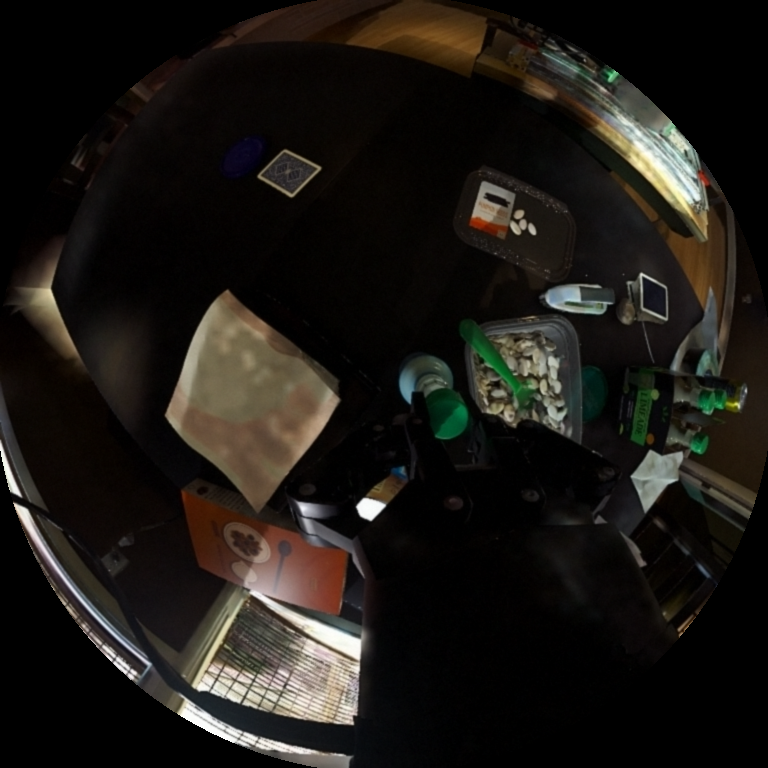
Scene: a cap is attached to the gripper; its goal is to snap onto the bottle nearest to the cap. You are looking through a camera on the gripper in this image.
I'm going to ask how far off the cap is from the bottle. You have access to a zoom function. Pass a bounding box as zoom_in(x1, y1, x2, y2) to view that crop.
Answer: zoom_in(410, 350, 510, 450)
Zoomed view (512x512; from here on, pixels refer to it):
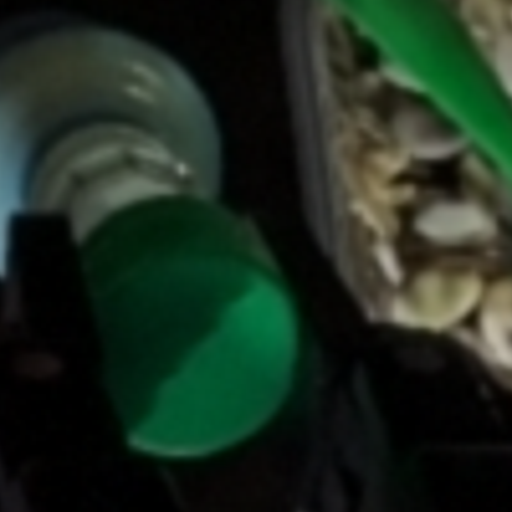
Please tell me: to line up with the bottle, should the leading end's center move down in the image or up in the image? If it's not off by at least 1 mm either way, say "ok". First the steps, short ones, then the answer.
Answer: Leading end at [166, 293], bottle at [138, 247]
Gap along the axis ≈ 7.0 mm
Pushed straight on, it lands at [157, 279]
Its miss has a component of 32.5 px down in the image
Scale that way ≈ 7.89 px/mm
Offset = 32.5 / 7.89 = 4.1 mm
Final answer: up
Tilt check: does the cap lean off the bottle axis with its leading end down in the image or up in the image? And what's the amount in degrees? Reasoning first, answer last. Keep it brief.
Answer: Leading end at [166, 293]
10 mm back along its center line: [180, 326]
If it were straight, that would be at [179, 313]
The difference has a component of 12.9 px down in the image
At about 8.6 px/mm, that's 12.9 / 8.6 = 1.5 mm
Its tail end leans asin(1.5 / 10) = 9° that way, so its leading end points up in the image
Final answer: up, 9 degrees
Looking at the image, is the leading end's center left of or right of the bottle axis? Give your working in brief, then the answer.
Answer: Leading end at [166, 293], bottle at [138, 247]
Gap along the axis ≈ 7.0 mm
Pushed straight on, it lands at [157, 279]
Its miss has a component of 20.0 px right
Scale that way ≈ 7.93 px/mm
Offset = 20.0 / 7.93 = 2.5 mm
Final answer: right
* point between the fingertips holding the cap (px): [150, 284]
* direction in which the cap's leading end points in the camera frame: [0.03, -0.30, 0.95]
